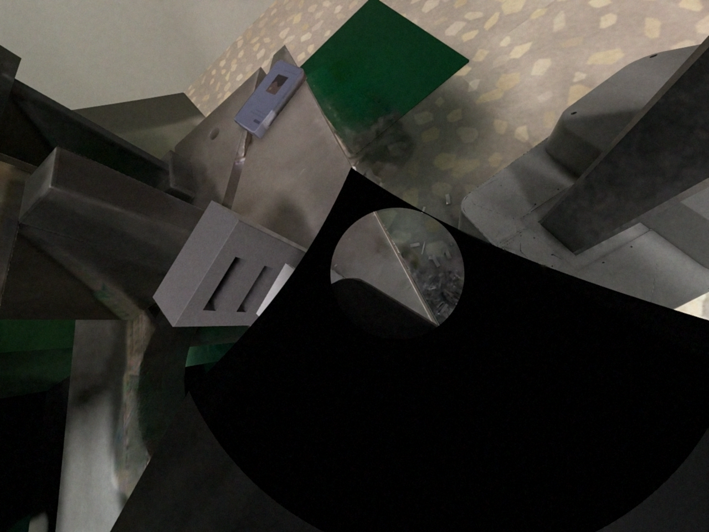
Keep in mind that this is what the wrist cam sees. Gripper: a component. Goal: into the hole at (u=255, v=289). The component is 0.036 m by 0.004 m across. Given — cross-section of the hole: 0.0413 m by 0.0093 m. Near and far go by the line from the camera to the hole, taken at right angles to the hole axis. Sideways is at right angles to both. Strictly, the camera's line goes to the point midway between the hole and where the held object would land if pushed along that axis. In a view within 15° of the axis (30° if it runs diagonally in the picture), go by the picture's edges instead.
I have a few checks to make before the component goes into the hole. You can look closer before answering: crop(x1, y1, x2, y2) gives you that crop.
crop(130, 180, 310, 360)
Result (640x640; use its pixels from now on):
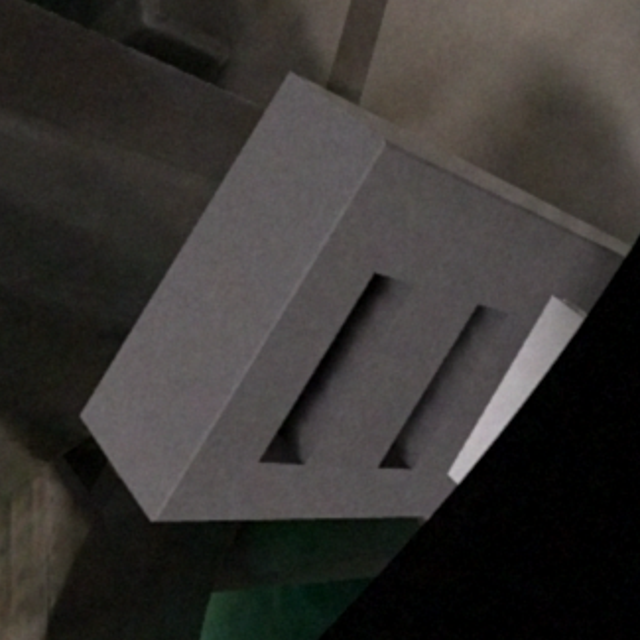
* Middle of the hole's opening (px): (444, 388)
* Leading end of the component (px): (508, 386)
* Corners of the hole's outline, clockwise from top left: (477, 303), (508, 313), (412, 469), (376, 468)
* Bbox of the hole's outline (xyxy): [376, 303, 508, 469]
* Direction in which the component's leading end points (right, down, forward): [-0.77, -0.49, 0.42]
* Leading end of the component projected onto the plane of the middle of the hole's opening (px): (401, 293)

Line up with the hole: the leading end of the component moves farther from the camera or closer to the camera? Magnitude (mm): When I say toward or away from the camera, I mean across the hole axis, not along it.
Farther, 28 mm

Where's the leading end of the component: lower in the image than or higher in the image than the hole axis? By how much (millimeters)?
Higher, 8 mm

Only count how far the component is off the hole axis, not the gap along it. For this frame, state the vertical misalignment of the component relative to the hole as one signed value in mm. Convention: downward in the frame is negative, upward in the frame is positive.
+8 mm

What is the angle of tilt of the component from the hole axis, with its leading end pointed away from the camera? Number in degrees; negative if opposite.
-1
